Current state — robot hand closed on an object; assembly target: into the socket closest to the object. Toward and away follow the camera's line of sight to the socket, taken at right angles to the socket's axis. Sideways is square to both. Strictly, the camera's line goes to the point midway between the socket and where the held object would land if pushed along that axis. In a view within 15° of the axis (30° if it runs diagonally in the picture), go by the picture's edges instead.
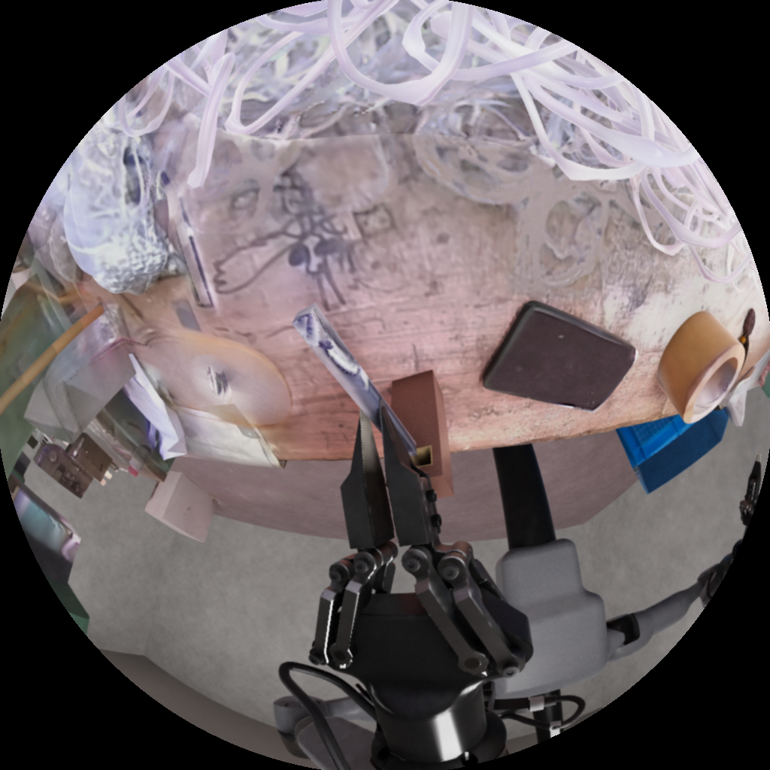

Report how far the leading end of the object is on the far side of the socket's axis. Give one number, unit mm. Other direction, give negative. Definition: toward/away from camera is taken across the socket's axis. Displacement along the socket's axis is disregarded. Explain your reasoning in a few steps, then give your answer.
Leading end at [409, 450], socket at [421, 457]
Gap along the axis ≈ 4.4 mm
Pushed straight in, it lands at [412, 454]
Its miss has a component of 6.5 px away from the camera
Scale that way ≈ 1.41 px/mm
Offset = 6.5 / 1.41 = 4.6 mm
=> 4.6
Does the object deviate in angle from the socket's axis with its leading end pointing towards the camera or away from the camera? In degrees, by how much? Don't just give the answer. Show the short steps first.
Leading end at [409, 450]
50 mm back along its center line: [366, 395]
If it were straight, that would be at [370, 390]
The difference has a component of 2.0 px towards the camera
At about 1.39 px/mm, that's 2.0 / 1.39 = 1.4 mm
Its back end leans asin(1.4 / 50) = 2° that way, so its leading end points away from the camera
=> away, 2°
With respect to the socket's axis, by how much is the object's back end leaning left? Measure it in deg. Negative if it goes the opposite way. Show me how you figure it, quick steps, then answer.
Leading end at [409, 450]
50 mm back along its center line: [366, 395]
If it were straight, that would be at [370, 390]
The difference has a component of 6.0 px left
At about 2.32 px/mm, that's 6.0 / 2.32 = 2.6 mm
Its back end leans asin(2.6 / 50) = 3° that way, so its leading end points right
=> 3
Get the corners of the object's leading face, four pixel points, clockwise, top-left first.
[402, 446], [415, 443], [417, 455], [403, 458]
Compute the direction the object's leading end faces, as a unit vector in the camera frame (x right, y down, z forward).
[0.44, 0.64, 0.63]
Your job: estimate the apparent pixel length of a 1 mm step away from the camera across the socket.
1.4
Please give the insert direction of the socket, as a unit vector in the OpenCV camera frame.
[0.41, 0.69, 0.60]
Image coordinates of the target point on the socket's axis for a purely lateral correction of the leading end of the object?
[418, 453]
